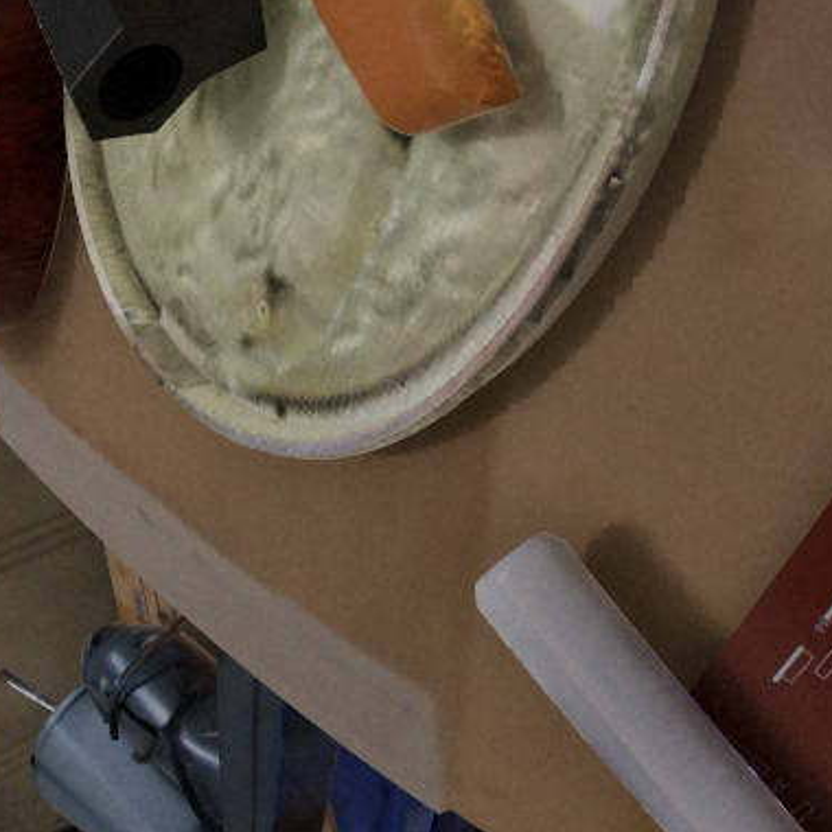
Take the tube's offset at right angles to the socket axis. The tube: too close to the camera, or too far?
Too far

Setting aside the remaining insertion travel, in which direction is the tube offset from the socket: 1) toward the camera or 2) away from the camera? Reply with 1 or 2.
2

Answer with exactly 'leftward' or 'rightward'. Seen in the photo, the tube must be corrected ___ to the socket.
leftward

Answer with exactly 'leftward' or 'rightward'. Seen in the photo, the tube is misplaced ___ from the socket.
rightward

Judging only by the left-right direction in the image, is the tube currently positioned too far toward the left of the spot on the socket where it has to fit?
No
